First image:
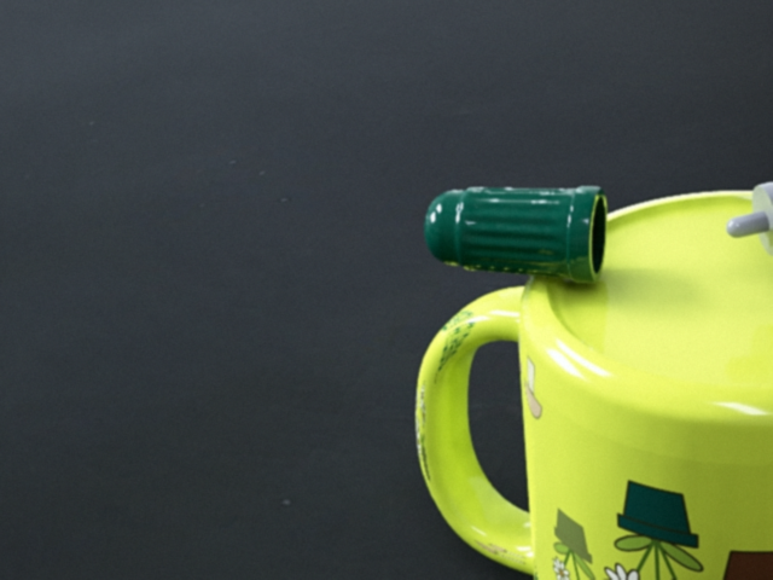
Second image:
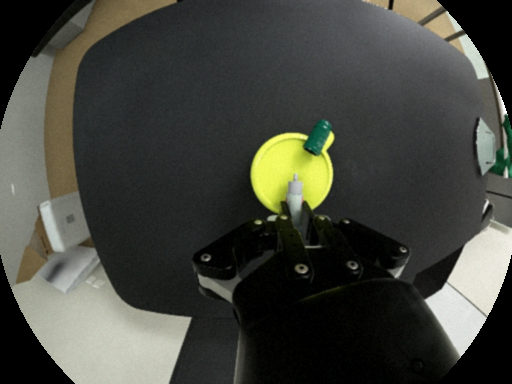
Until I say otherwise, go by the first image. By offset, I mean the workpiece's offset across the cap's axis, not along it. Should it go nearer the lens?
No
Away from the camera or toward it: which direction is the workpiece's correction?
Away from the camera.
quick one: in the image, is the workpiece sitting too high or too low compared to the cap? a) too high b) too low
a
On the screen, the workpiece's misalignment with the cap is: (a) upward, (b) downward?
(a) upward
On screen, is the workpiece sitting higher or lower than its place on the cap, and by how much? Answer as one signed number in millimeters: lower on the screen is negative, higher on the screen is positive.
+2.1 mm
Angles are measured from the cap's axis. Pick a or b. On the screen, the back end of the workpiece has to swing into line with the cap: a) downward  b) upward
a
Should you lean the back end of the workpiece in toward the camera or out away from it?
toward
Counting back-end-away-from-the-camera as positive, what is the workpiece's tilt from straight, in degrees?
23 degrees
